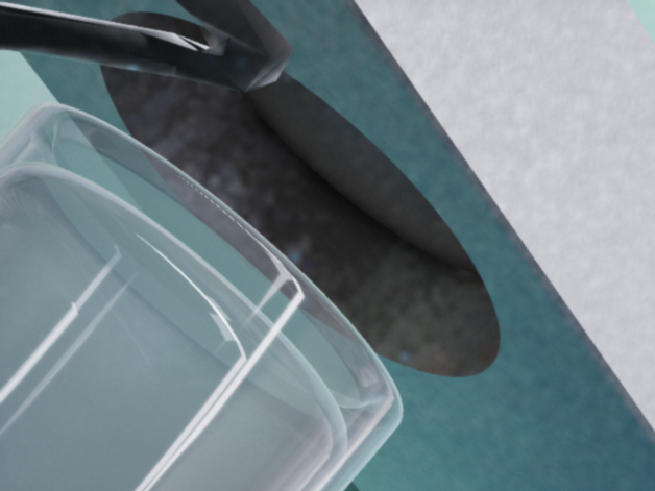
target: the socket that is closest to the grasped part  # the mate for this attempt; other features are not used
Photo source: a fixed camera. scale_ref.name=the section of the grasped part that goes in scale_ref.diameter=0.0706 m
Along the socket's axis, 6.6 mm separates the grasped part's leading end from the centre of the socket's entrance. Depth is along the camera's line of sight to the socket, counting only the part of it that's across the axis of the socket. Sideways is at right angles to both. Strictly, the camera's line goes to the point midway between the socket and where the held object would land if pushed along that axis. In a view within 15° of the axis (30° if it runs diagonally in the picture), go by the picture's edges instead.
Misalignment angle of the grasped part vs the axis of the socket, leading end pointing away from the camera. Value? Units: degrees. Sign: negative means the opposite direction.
-7

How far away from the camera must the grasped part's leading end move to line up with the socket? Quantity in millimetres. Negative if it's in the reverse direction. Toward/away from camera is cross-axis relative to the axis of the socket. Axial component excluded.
-23.7

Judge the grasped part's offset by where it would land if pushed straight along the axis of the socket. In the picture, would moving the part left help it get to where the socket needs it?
No

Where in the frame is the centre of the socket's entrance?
[296, 199]

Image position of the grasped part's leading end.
[219, 262]

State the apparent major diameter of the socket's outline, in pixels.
513 px

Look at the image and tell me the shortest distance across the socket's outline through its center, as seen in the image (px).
175 px

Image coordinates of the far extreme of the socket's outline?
[241, 260]

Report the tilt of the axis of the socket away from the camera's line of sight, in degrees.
70 deg

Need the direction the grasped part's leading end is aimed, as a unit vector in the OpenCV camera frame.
[0.62, -0.75, 0.22]

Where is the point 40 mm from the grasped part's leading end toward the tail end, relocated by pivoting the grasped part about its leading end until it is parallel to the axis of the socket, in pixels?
[41, 461]

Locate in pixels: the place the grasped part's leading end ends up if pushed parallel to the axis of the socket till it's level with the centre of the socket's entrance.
[247, 230]

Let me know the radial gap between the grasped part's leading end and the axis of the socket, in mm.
23.9 mm
